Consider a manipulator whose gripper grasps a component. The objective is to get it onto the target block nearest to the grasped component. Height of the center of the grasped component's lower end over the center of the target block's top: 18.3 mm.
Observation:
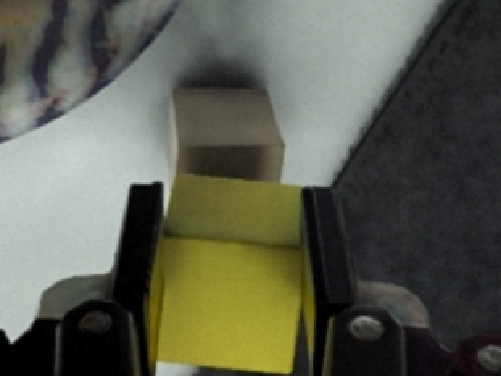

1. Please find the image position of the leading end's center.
[232, 236]
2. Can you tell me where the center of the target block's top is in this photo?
[228, 183]
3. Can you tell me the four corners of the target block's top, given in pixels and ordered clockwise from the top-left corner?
[177, 145], [286, 144], [277, 219], [171, 220]
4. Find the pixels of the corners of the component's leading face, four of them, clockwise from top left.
[173, 171], [303, 184], [289, 298], [163, 286]
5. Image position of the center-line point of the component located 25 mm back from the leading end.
[232, 297]
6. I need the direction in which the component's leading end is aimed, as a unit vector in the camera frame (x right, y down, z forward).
[0.02, -0.23, 0.97]
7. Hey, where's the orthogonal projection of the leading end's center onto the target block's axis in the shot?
[240, 229]
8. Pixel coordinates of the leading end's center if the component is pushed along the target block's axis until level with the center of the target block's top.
[221, 189]
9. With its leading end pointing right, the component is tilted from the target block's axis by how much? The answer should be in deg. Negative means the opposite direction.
7
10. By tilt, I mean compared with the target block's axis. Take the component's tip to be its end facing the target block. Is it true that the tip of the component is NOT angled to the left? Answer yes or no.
yes
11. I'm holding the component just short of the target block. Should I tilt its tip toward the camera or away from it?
Toward the camera.
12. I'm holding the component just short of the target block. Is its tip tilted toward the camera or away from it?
Away from the camera.
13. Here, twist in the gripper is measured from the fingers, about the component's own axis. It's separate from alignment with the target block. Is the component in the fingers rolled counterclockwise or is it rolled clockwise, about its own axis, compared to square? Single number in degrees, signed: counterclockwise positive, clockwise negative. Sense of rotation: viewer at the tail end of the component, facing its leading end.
-6
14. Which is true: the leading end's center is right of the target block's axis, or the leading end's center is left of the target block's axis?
left
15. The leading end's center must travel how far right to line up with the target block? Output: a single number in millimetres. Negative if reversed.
2.2
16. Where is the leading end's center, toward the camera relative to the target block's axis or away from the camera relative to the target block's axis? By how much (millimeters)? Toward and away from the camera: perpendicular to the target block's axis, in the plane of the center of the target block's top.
away, 1.3 mm
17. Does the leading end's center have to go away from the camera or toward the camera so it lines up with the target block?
toward
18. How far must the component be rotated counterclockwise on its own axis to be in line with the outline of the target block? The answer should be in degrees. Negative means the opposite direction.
1
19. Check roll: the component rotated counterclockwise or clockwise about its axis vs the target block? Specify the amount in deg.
clockwise, 1 degree
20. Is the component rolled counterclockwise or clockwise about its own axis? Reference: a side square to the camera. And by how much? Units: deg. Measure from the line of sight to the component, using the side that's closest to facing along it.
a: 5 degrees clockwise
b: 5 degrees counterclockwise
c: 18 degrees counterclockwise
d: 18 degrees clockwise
a
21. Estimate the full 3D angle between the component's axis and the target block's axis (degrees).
13 degrees
